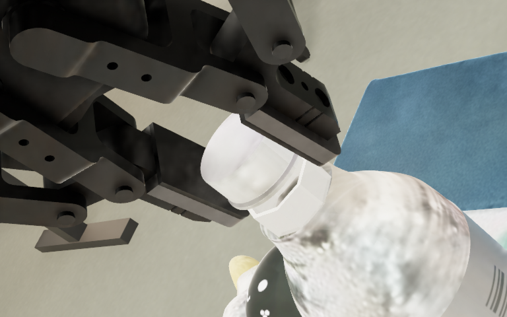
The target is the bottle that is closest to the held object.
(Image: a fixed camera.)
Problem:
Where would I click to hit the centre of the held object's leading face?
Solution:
(266, 165)
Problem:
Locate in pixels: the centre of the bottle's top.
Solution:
(275, 181)
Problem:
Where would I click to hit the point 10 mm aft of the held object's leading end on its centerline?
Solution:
(243, 147)
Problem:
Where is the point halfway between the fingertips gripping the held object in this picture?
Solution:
(266, 159)
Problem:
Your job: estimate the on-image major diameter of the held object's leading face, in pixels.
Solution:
105
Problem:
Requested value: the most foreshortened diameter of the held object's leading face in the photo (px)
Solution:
49
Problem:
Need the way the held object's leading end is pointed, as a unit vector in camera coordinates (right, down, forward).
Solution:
[0.69, 0.56, 0.46]
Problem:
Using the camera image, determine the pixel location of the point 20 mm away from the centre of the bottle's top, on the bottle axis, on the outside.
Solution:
(227, 144)
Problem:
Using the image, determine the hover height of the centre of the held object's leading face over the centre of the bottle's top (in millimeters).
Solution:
3.7
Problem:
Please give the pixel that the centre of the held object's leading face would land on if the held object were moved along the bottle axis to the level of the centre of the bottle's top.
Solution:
(275, 172)
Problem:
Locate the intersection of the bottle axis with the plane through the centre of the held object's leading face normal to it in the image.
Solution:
(266, 174)
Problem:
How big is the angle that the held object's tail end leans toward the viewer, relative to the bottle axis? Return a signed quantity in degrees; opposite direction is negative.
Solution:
0
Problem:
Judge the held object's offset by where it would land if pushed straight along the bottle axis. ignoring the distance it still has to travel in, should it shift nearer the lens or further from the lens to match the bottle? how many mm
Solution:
nearer the lens, 3.2 mm
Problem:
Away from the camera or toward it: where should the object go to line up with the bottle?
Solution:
Toward it
